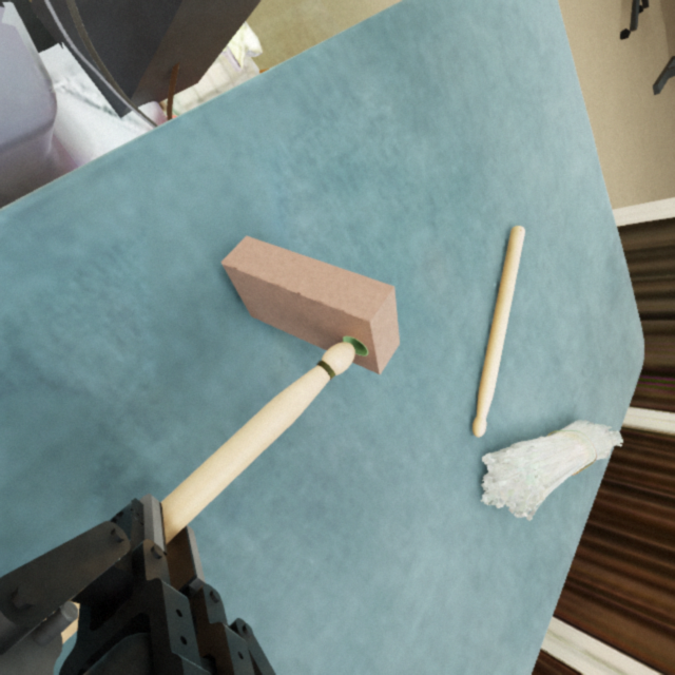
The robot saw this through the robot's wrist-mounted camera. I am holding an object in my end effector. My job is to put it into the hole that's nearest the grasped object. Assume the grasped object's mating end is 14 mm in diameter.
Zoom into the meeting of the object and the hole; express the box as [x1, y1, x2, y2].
[250, 300, 390, 440]
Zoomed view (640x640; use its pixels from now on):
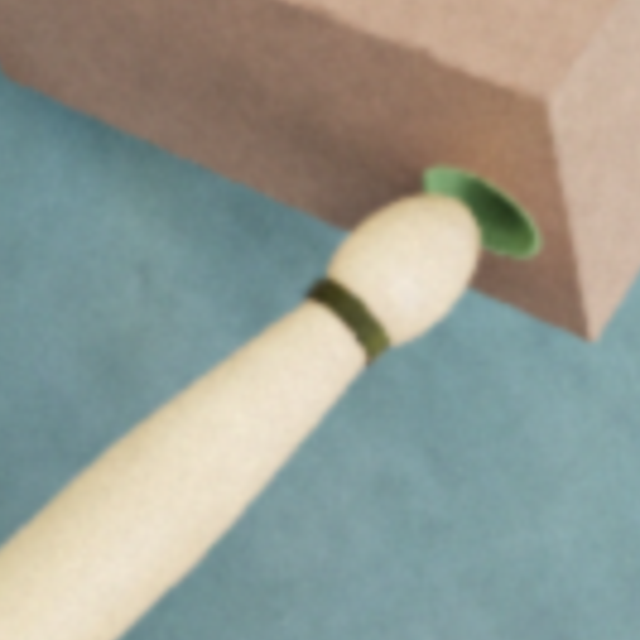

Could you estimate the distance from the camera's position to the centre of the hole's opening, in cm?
21.9 cm

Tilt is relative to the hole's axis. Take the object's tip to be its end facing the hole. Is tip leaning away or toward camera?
toward

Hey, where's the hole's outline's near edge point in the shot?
[496, 190]

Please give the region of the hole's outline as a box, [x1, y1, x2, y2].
[427, 170, 535, 253]

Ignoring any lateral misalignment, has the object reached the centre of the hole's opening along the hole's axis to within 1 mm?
yes

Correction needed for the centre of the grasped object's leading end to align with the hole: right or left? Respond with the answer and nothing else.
right

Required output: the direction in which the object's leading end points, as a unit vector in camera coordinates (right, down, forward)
[0.70, -0.64, 0.31]

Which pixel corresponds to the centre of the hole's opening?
[481, 212]

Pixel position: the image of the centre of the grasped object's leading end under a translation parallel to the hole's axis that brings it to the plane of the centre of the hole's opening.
[468, 206]

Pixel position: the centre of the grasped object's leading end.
[465, 210]

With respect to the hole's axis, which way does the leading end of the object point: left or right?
right

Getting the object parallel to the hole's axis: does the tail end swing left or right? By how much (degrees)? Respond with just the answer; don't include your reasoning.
11 deg right

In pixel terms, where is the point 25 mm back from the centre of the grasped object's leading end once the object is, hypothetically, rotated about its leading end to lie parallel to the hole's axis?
[348, 379]
